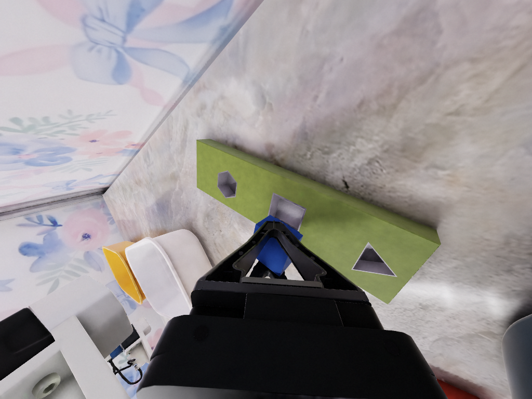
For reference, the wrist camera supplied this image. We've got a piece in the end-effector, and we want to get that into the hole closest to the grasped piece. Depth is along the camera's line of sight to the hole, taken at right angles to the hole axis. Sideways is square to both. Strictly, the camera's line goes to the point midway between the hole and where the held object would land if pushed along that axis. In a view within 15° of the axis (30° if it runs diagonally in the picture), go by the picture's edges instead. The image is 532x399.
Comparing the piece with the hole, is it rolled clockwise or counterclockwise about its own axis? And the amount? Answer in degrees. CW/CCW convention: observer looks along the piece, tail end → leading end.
Clockwise, 3°

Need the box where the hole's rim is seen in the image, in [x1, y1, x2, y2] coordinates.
[267, 194, 304, 237]

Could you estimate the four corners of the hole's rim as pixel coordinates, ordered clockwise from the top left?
(273, 194), (304, 209), (295, 237), (267, 221)

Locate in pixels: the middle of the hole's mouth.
(284, 216)

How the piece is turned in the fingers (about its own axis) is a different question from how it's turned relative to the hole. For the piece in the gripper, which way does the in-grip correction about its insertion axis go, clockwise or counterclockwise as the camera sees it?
counterclockwise

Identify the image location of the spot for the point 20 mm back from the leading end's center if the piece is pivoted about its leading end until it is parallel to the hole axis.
(270, 248)

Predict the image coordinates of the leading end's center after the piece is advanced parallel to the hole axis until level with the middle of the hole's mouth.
(293, 227)

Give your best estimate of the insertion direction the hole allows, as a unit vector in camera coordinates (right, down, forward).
[0.58, -0.30, 0.76]

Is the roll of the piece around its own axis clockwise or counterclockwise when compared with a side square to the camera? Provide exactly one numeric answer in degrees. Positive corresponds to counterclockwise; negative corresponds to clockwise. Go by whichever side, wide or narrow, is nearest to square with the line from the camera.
21

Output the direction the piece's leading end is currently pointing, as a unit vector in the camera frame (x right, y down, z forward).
[0.59, -0.31, 0.75]

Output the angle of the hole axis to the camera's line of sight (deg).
38°

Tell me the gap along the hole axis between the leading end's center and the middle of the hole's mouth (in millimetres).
17.9 mm

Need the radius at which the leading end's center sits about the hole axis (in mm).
13.4 mm
